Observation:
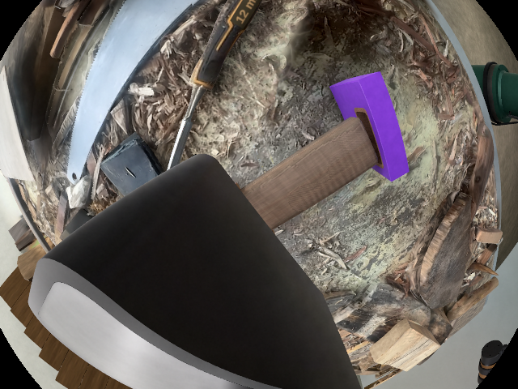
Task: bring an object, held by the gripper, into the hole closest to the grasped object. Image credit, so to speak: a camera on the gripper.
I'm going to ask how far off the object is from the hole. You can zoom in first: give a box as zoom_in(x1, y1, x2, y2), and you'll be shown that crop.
zoom_in(210, 60, 430, 280)
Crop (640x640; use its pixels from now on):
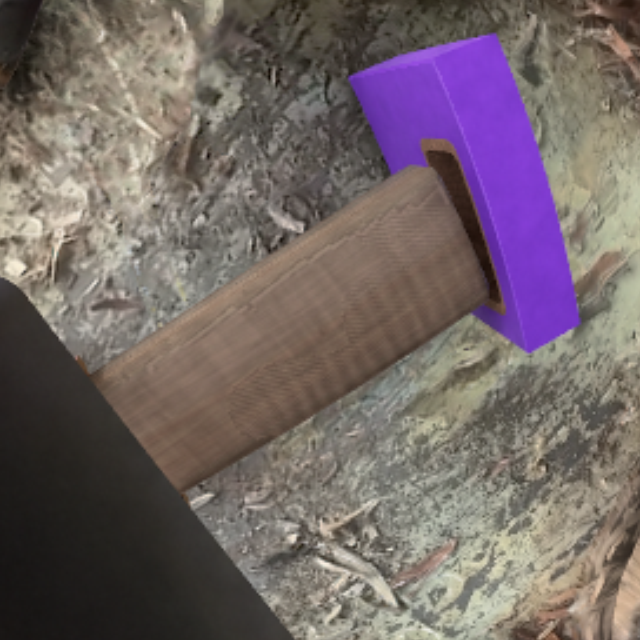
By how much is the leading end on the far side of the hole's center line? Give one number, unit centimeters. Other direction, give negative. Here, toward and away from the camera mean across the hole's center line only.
-0.21
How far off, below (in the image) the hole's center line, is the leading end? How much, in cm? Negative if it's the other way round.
-0.05
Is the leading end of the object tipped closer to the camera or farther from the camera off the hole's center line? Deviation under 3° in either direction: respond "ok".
ok
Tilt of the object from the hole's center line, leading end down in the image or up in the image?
up
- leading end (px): (455, 229)
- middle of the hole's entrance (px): (465, 226)
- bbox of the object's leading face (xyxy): [413, 162, 495, 298]
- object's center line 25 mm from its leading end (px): (393, 270)
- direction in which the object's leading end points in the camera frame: [0.82, -0.53, -0.22]
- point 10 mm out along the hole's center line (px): (440, 239)
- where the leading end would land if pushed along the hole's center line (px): (467, 224)
